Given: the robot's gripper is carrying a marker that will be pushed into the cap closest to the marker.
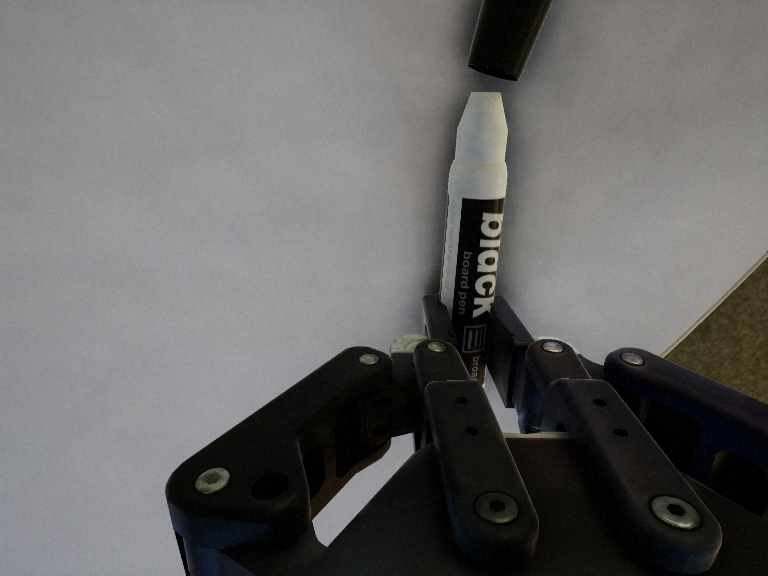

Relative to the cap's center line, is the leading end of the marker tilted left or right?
left
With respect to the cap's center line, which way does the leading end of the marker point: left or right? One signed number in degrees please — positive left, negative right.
14
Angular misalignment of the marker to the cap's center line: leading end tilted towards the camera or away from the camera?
towards
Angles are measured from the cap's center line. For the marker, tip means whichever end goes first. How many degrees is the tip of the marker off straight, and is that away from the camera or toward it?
3°, toward the camera
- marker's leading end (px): [485, 92]
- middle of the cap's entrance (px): [492, 71]
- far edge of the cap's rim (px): [491, 75]
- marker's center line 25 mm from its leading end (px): [477, 182]
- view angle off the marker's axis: 88°
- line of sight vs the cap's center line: 83°
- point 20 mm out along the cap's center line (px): [468, 143]
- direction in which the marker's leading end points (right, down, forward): [0.03, -0.93, -0.36]
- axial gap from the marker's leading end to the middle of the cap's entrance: 6 mm
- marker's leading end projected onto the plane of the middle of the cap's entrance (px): [492, 71]
